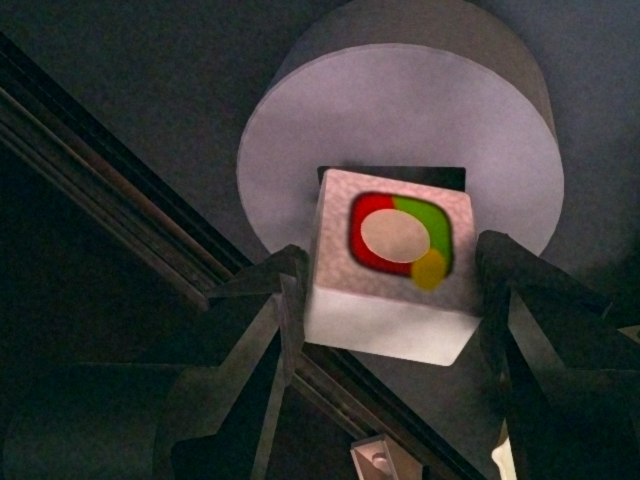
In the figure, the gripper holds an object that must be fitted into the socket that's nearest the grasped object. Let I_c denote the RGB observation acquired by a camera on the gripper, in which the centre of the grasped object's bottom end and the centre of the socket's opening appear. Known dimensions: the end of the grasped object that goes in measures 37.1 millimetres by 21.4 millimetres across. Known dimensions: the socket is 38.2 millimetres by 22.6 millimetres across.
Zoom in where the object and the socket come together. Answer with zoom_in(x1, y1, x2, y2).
zoom_in(280, 130, 550, 400)
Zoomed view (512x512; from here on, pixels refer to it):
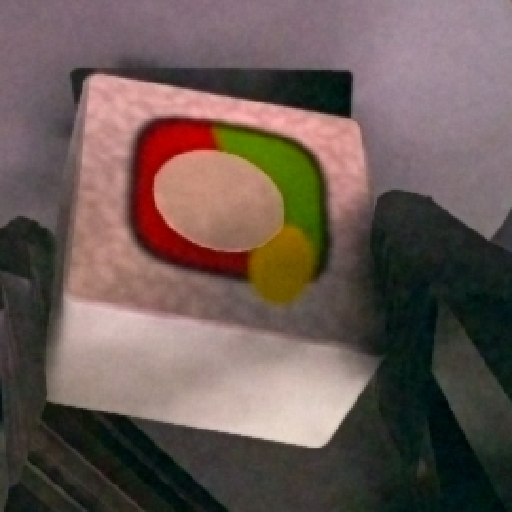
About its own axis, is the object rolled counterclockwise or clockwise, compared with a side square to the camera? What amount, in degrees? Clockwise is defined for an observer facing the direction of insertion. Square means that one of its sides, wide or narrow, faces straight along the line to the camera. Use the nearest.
clockwise, 13°
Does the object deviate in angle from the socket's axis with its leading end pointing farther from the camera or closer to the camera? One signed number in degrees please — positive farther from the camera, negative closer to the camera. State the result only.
-8
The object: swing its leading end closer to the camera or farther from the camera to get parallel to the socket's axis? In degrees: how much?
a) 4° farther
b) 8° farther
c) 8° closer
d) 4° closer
b
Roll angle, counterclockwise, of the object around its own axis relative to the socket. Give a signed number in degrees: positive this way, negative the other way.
-17
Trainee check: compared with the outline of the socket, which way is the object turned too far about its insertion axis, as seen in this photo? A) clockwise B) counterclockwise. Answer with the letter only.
A
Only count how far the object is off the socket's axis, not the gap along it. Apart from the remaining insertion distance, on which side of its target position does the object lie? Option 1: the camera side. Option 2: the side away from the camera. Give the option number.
1
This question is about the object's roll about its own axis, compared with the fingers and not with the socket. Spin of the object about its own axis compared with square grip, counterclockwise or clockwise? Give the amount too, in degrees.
clockwise, 14°
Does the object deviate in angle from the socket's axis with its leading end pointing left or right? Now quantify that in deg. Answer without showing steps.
left, 6°
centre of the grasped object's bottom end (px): [206, 146]
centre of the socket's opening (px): [210, 136]
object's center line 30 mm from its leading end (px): [202, 328]
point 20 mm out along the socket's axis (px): [193, 228]
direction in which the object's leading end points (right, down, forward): [0.09, -0.75, 0.65]
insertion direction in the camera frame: [0.20, -0.64, 0.74]
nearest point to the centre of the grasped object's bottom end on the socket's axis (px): [206, 160]
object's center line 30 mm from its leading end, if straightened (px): [177, 300]
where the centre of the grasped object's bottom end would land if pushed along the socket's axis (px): [211, 122]
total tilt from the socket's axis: 10°
